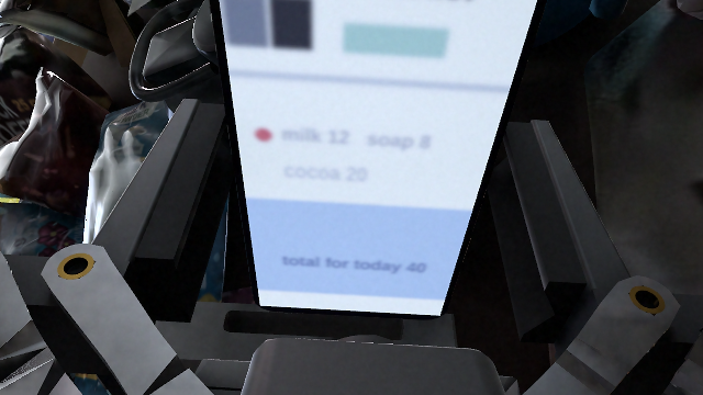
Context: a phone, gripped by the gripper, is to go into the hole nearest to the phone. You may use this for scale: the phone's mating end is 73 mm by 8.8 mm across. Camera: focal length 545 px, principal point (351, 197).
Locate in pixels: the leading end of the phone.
(349, 308)
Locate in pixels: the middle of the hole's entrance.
(314, 325)
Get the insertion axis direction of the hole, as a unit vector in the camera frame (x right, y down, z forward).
[-0.04, 0.71, 0.70]
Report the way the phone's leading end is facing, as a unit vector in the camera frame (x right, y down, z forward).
[-0.05, 0.69, 0.72]
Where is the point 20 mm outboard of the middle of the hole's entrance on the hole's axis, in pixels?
(314, 297)
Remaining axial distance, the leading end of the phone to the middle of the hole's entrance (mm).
17.8 mm
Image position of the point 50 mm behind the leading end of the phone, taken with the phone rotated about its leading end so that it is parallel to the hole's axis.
(356, 220)
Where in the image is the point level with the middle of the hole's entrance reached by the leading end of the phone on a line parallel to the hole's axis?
(348, 333)
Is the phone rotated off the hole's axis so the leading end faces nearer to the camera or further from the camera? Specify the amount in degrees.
Further, 2 deg
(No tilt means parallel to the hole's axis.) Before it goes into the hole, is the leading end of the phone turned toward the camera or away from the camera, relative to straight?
away
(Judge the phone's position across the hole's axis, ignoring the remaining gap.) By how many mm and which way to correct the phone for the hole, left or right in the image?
13.8 mm left
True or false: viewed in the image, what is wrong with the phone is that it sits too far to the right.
True
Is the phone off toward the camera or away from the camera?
toward the camera
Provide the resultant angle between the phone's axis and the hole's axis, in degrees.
2 deg
